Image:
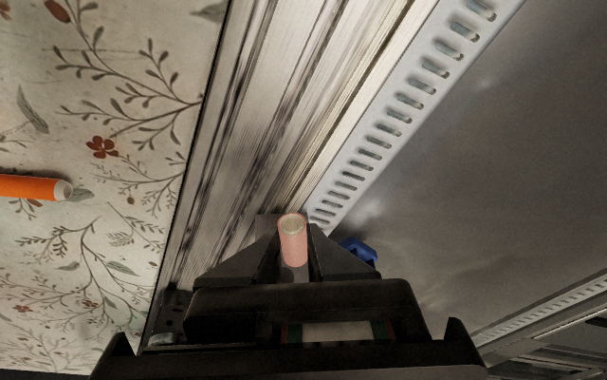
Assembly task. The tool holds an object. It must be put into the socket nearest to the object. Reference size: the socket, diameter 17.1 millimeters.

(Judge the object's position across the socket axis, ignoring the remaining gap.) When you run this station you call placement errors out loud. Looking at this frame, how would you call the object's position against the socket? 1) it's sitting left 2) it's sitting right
2

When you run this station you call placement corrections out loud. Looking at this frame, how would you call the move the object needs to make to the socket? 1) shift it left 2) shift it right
1

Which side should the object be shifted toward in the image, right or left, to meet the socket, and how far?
Left, 7.4 mm

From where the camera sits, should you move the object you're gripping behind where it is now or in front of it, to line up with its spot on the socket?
Behind

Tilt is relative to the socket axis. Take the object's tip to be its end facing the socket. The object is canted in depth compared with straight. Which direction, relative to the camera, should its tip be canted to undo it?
Toward the camera

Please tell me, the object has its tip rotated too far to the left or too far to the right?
Too far to the right.

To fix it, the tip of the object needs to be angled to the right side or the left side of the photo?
It needs to be angled to the left side.

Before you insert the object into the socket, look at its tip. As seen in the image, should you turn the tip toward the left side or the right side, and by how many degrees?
The left side, 7 degrees
